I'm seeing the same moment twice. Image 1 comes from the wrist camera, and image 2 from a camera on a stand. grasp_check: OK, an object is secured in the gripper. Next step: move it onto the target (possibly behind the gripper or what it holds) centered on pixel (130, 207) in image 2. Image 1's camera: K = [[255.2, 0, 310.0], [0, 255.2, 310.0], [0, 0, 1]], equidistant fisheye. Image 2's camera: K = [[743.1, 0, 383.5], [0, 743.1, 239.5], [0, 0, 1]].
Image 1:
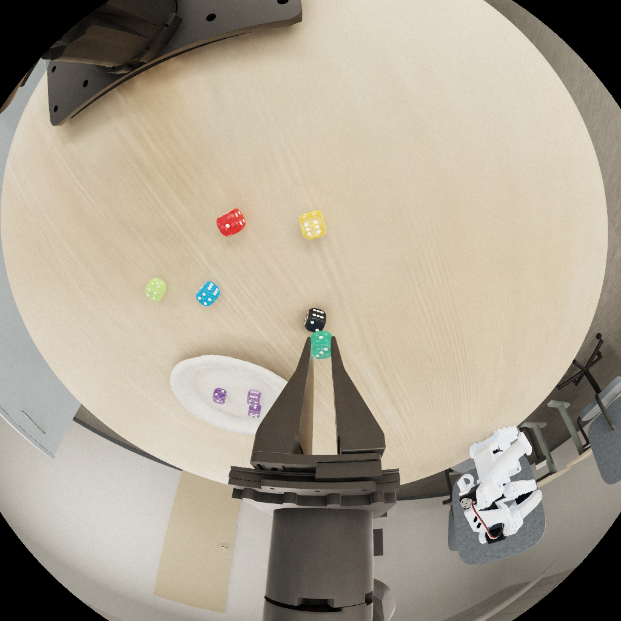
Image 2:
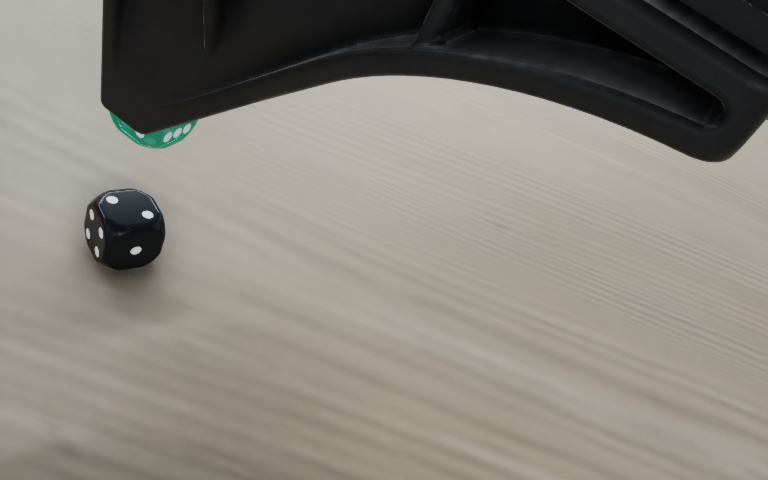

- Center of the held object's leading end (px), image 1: x=321, y=337
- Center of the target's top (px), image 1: x=314, y=326
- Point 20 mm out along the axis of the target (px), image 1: x=313, y=345
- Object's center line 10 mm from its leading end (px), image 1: x=321, y=348
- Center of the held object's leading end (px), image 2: x=149, y=129
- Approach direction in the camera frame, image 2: [-0.38, 0.71, 0.60]
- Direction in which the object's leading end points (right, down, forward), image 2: [-0.38, 0.69, 0.61]
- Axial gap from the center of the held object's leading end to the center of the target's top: 17.2 mm
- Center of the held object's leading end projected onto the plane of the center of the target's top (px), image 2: x=135, y=188
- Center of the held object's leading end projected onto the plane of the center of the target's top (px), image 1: x=322, y=321

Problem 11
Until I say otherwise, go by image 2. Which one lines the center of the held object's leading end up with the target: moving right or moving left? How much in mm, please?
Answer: 0.3 mm left

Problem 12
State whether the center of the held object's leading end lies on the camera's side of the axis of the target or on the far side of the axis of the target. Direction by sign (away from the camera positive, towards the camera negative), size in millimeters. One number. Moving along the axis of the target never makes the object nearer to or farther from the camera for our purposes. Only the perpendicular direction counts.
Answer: 7.0

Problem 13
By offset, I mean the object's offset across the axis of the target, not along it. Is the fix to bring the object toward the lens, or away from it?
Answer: Toward the lens, 7.0 mm.

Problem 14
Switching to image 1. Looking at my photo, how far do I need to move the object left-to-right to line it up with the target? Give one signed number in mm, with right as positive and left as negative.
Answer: -5.3 mm

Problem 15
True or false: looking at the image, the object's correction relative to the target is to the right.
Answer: False

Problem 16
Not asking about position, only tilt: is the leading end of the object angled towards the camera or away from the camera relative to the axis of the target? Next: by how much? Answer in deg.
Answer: 1° towards
